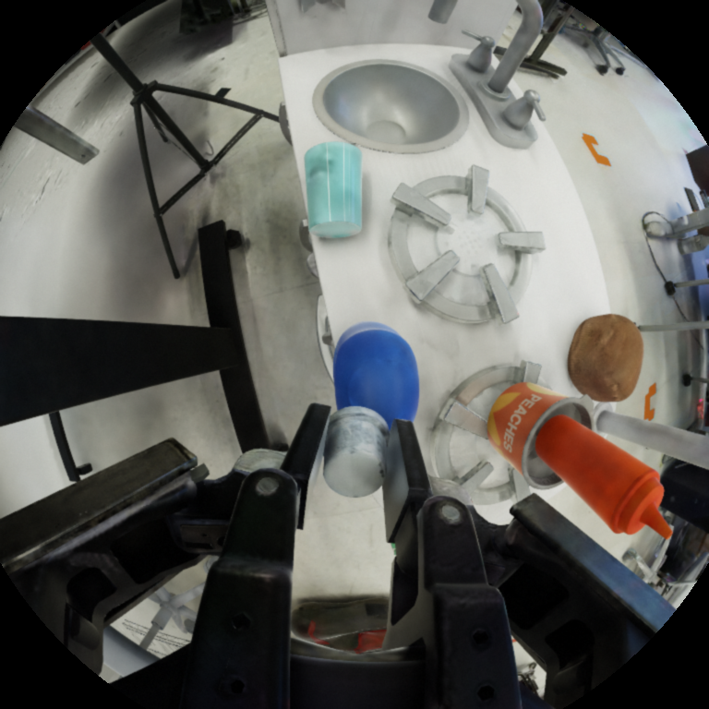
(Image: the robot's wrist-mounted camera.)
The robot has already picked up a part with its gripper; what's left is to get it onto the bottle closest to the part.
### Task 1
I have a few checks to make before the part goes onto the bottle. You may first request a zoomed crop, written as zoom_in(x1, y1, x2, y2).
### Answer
zoom_in(300, 330, 460, 490)
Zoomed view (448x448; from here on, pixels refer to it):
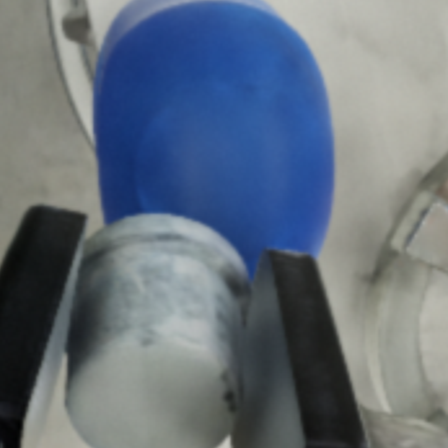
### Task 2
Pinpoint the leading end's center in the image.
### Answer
(156, 297)
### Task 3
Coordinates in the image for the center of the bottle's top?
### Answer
(228, 209)
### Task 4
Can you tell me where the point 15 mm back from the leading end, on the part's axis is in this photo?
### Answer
(154, 360)
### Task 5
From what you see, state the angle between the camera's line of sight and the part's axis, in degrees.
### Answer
30°
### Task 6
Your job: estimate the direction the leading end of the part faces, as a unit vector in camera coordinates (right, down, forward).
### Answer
[0.02, -0.23, 0.97]
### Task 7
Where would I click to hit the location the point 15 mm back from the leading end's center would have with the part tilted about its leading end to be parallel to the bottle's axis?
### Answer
(158, 339)
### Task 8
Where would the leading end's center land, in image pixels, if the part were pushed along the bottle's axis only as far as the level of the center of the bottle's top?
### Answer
(155, 275)
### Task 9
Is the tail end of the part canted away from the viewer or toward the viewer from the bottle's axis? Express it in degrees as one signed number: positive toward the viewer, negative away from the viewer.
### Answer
-10
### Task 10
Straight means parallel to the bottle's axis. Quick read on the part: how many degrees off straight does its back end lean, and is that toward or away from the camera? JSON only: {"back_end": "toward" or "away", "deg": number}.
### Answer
{"back_end": "away", "deg": 10}
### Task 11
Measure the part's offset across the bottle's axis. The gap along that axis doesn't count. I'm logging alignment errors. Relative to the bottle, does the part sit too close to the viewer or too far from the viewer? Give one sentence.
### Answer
It sits too far from the viewer.
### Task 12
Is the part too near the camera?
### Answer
No
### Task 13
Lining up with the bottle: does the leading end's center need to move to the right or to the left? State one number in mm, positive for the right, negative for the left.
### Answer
12.4
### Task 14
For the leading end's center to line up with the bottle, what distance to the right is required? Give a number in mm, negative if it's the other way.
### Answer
12.4
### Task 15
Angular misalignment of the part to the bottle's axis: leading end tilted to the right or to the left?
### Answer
Right
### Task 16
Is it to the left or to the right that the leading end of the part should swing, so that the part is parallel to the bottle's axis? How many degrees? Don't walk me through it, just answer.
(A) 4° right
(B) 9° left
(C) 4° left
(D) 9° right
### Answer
C
